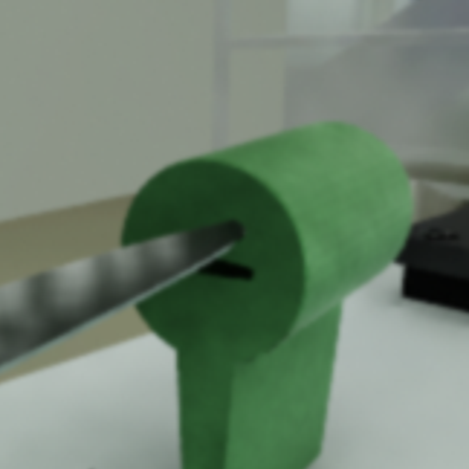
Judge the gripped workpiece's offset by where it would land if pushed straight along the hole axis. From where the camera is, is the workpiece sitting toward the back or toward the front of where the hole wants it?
front
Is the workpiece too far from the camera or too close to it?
Too close to the camera, by 15 mm.
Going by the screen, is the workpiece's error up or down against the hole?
The error is up on the screen.
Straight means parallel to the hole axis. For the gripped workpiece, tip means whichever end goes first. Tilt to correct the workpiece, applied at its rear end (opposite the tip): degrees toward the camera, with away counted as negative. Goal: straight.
2°
